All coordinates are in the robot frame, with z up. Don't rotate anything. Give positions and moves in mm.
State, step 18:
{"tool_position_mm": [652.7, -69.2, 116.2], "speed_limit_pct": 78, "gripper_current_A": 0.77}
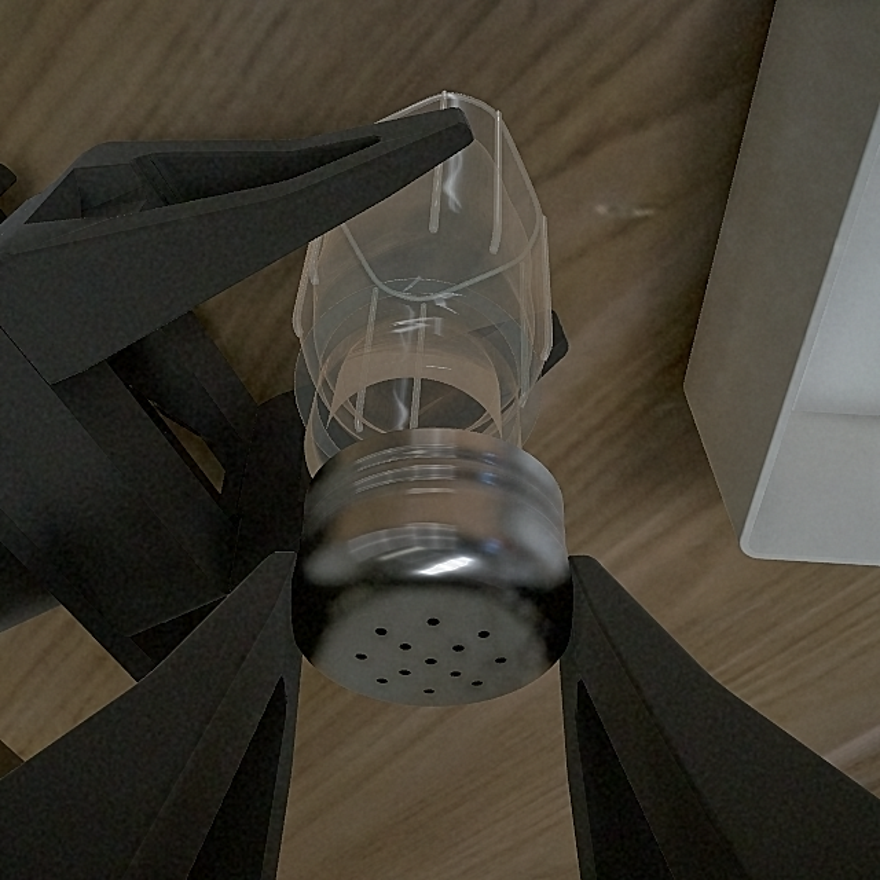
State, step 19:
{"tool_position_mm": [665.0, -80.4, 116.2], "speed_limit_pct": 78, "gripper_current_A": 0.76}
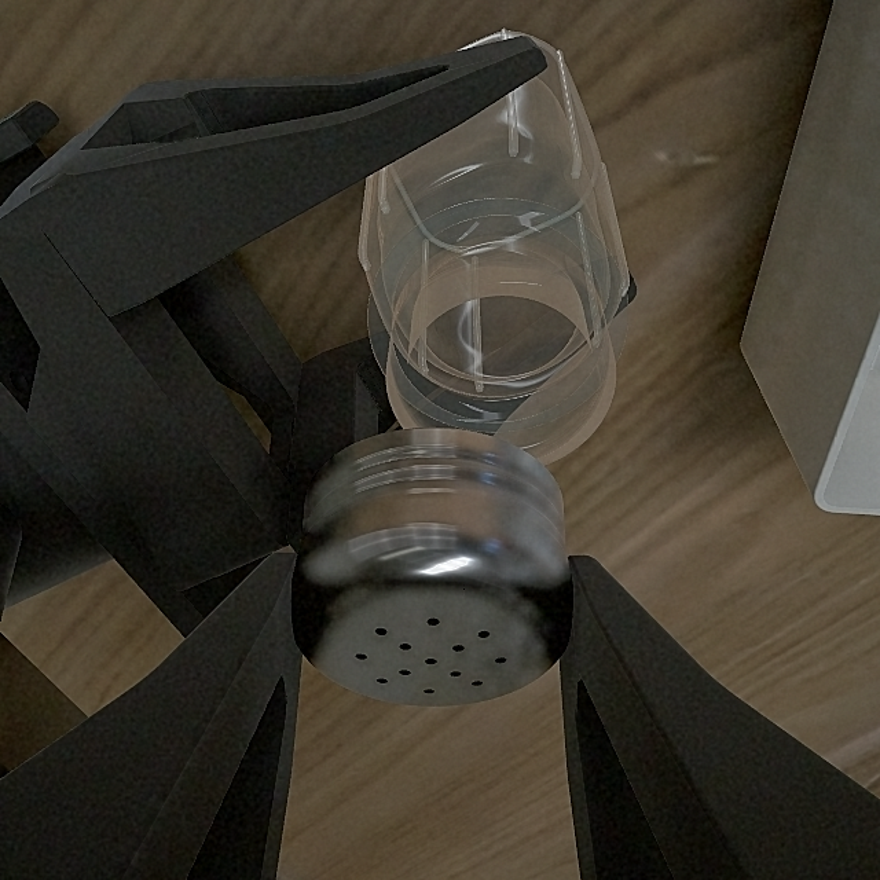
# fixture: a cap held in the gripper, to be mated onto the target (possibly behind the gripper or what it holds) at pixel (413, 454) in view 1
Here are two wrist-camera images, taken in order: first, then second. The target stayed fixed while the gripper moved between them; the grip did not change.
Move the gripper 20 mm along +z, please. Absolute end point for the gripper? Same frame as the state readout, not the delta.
[665.0, -80.4, 136.2]
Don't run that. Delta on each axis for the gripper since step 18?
[12.3, -11.2, 0.0]
